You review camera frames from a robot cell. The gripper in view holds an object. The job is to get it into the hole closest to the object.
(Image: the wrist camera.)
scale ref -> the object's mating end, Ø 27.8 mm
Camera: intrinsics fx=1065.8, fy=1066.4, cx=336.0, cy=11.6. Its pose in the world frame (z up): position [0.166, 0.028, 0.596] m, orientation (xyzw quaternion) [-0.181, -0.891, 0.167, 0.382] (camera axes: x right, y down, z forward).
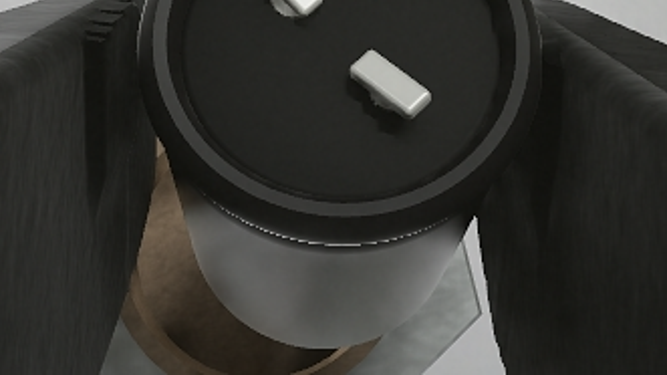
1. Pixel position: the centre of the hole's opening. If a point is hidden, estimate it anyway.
(259, 242)

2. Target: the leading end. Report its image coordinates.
(322, 217)

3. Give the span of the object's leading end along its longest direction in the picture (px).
259 px

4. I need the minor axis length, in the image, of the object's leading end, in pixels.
252 px

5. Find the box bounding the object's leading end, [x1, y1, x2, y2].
[192, 97, 451, 351]

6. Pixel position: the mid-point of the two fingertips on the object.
(332, 70)

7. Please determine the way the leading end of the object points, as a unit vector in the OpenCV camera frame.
[-0.04, 0.46, 0.89]

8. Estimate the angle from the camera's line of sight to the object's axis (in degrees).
17°

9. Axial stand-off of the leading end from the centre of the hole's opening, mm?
Hard to tell when looking along the axis: about 0 to 12 mm. A side view would settle it.

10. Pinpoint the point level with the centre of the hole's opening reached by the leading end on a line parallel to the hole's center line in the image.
(320, 224)

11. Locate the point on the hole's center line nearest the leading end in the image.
(256, 236)

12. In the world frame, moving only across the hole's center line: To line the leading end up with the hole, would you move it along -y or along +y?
-y

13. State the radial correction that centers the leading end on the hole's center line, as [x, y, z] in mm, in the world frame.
[5.4, -1.4, -4.6]

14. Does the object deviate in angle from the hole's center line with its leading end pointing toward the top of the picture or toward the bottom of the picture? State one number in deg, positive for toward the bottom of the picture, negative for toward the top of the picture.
12

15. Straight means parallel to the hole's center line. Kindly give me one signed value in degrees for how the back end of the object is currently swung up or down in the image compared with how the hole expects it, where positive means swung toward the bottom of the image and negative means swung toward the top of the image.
-12°

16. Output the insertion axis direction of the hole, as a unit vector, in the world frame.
[-0.63, 0.07, -0.77]

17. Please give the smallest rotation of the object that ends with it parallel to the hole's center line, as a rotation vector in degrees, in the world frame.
[-8, 5, 7]

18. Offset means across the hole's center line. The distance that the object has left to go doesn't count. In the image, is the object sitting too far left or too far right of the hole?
Right

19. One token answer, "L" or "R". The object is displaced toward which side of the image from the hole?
R

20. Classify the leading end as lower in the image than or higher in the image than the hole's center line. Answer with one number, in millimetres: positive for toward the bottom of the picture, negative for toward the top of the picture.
-2.0
